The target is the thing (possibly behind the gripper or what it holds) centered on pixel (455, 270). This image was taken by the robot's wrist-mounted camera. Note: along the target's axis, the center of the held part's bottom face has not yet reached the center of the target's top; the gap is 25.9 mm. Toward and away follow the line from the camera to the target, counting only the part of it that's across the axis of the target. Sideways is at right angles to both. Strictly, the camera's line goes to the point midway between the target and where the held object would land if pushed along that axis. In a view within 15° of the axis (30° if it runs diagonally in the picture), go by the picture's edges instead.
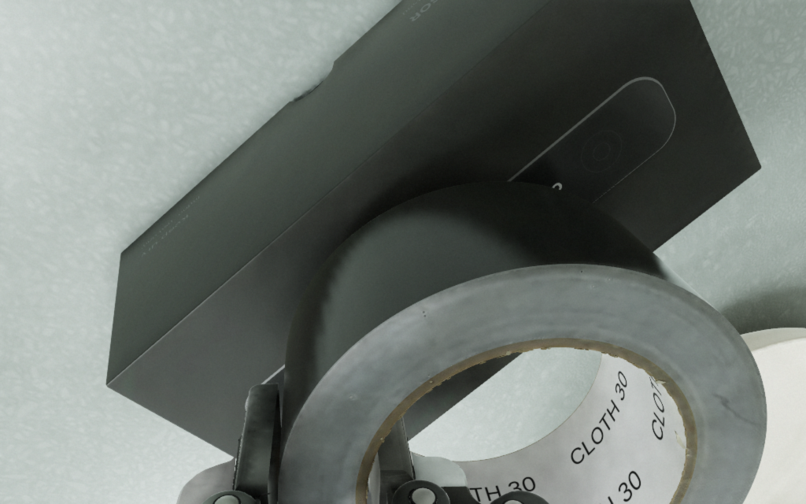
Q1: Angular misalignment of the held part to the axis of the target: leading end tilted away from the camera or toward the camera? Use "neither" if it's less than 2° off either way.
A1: Away
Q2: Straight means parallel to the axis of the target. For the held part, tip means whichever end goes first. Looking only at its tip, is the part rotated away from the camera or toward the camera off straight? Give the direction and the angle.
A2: Away from the camera, 10°
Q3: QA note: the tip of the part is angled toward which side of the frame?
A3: Right
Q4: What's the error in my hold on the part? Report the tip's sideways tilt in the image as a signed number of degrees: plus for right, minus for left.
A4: 5°
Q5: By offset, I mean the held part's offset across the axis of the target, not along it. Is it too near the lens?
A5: No
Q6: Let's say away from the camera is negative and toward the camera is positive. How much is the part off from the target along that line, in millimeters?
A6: -14.8 mm
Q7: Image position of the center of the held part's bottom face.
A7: (480, 363)
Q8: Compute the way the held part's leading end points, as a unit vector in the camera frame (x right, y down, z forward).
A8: [-0.13, -0.43, 0.90]
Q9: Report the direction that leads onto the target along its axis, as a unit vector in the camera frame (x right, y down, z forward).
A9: [-0.28, -0.52, 0.81]
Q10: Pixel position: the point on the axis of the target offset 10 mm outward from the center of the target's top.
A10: (466, 287)
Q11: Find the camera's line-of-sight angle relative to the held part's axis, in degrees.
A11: 37°
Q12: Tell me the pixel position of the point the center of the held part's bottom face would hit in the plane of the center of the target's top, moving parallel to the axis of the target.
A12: (451, 312)
